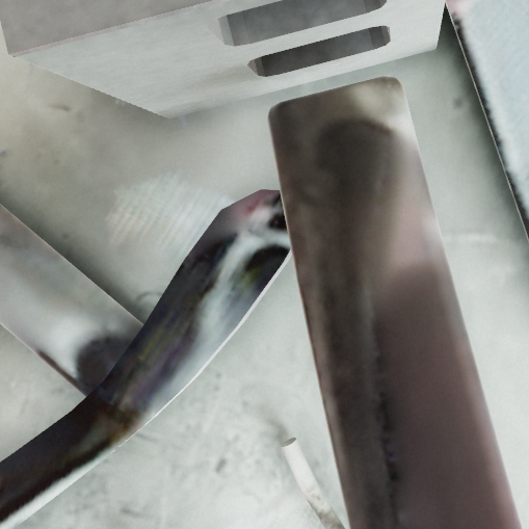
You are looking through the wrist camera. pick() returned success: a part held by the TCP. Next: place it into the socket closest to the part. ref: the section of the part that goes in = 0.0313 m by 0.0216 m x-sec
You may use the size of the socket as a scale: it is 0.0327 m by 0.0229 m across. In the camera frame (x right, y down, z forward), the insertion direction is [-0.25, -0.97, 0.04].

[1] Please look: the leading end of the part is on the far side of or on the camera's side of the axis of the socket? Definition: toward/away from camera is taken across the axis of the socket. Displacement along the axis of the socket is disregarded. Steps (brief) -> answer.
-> Leading end at (335,105), socket at (321,52)
Gap along the axis ≈ 12.9 mm
Pushed straight in, it lands at (321,50)
Its miss has a component of 2.1 px towards the camera
Scale that way ≈ 0.98 px/mm
Offset = 2.1 / 0.98 = 2.1 mm
So: Camera's side
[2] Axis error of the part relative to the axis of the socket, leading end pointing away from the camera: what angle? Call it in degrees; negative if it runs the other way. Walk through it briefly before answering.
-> If it were straight, the part would be seen about 81° from end-on
It's seen about 64° from end-on
Its back end leans 81 - 64 = 17° towards the camera, so its leading end points away from the camera
So: 17
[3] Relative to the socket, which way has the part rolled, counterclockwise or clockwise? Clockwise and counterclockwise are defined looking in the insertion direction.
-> Clockwise
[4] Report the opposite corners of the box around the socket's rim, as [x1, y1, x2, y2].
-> [242, 22, 391, 79]
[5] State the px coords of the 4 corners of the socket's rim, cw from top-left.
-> (242,61), (389,22), (391,45), (261,79)
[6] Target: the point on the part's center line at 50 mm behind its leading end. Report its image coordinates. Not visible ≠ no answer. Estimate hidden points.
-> (389,319)
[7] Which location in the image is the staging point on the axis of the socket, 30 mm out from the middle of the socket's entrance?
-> (353,179)
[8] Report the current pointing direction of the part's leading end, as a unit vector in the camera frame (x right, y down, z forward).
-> [-0.24, -0.91, 0.33]
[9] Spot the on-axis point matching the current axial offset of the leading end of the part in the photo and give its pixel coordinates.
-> (335,106)
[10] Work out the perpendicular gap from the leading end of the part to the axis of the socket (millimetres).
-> 2.2 mm
